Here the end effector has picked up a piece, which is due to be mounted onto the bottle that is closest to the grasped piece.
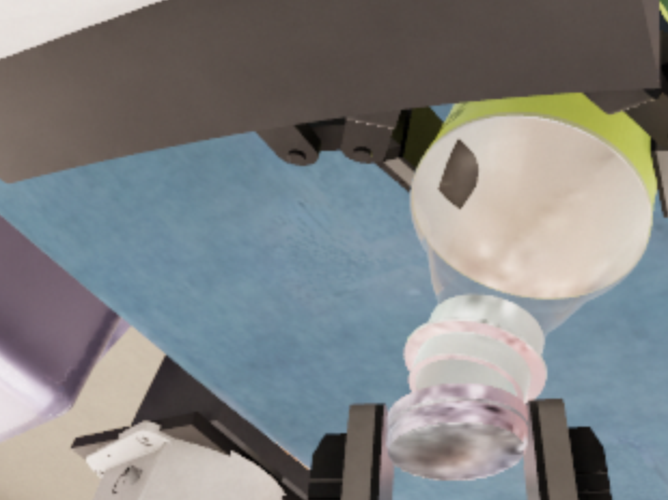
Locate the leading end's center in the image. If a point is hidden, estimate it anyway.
(457, 417)
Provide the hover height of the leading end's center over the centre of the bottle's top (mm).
9.0
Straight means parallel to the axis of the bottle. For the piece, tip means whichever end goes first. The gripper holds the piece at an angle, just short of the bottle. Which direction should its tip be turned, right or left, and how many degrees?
Right, 15 degrees
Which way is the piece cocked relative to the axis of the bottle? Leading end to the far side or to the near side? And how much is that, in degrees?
3° to the near side
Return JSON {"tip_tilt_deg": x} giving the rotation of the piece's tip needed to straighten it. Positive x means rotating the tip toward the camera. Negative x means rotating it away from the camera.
{"tip_tilt_deg": -3}
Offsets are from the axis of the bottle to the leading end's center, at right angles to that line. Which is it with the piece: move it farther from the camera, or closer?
Move it farther from the camera, 3.9 mm.
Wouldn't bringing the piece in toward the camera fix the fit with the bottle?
No
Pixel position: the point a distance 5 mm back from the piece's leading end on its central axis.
(458, 440)
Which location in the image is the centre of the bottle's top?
(465, 392)
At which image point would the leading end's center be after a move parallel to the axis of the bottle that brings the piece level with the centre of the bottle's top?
(467, 382)
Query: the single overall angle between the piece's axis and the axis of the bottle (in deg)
15
